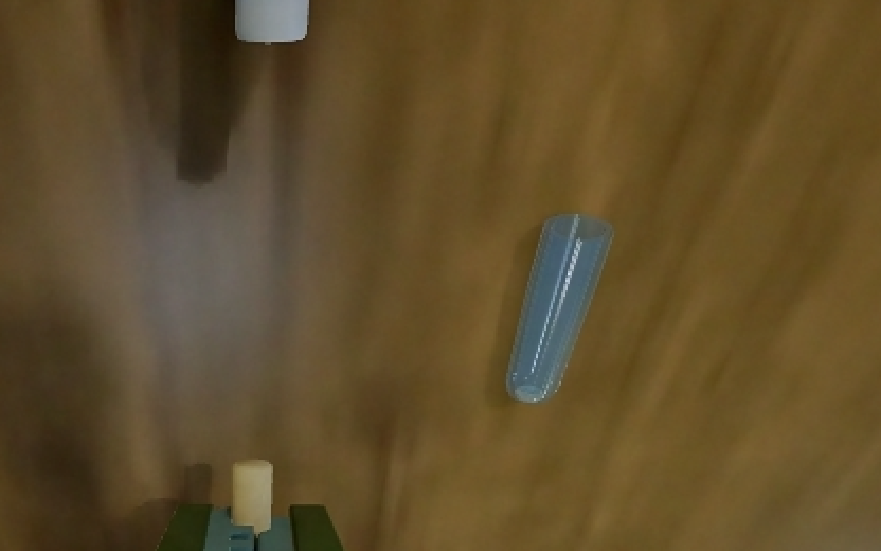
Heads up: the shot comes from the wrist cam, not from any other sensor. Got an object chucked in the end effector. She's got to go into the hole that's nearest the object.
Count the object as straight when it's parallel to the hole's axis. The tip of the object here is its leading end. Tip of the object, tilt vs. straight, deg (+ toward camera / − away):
-17.6°
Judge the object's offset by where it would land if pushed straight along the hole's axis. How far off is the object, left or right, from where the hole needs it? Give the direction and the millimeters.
1 mm left
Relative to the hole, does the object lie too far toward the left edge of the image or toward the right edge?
It lies too far toward the left edge.
